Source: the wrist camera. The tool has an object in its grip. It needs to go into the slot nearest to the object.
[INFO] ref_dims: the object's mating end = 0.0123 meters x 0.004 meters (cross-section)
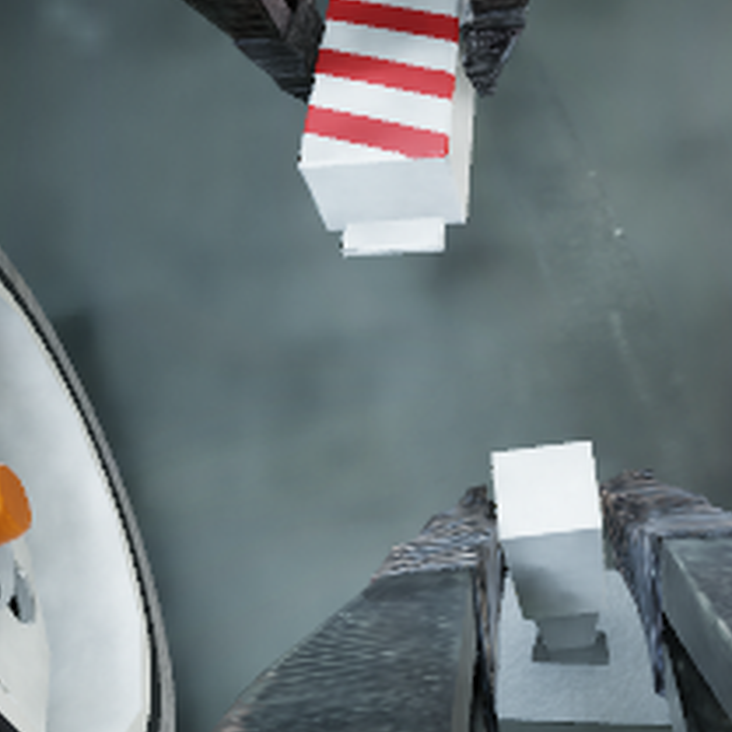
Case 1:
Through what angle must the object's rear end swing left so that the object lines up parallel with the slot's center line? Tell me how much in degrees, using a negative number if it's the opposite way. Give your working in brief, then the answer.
Leading end at (570, 637)
50 mm back along its center line: (553, 535)
If it were straight, that would be at (544, 538)
The difference has a component of 9.1 px right
At about 7.25 px/mm, that's 9.1 / 7.25 = 1.3 mm
Its rear end leans asin(1.3 / 50) = 1° that way, so its leading end points left
Answer: 1
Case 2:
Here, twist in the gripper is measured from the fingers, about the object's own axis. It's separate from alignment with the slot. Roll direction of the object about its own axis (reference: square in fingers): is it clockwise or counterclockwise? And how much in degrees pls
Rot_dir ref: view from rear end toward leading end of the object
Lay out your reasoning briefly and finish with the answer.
Across its leading end, its midline runs from (546, 640) to (594, 634)
Square in the fingers, that would run from (546, 640) to (594, 634)
So it's rolled about 0°
Answer: 0 degrees
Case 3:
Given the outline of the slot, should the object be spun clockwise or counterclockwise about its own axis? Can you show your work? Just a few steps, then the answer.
Across its leading end, its midline runs from (546, 640) to (594, 634)
Matched to the slot, that would run from (546, 636) to (594, 638)
So it's rolled about 10° counterclockwise
Answer: Clockwise
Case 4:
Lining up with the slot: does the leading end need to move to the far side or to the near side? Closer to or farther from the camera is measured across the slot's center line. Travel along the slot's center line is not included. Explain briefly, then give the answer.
Leading end at (570, 637), slot at (570, 647)
Gap along the axis ≈ 12.9 mm
Pushed straight in, it lands at (574, 655)
Its miss has a component of 9.2 px to the near side
Scale that way ≈ 5.01 px/mm
Offset = 9.2 / 5.01 = 1.8 mm
Answer: Far side
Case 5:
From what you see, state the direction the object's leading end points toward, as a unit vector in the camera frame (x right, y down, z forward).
[0.08, 0.45, 0.89]
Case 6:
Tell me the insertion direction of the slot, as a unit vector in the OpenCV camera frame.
[0.11, 0.44, 0.89]
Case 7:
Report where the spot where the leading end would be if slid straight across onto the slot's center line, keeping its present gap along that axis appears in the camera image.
(565, 628)
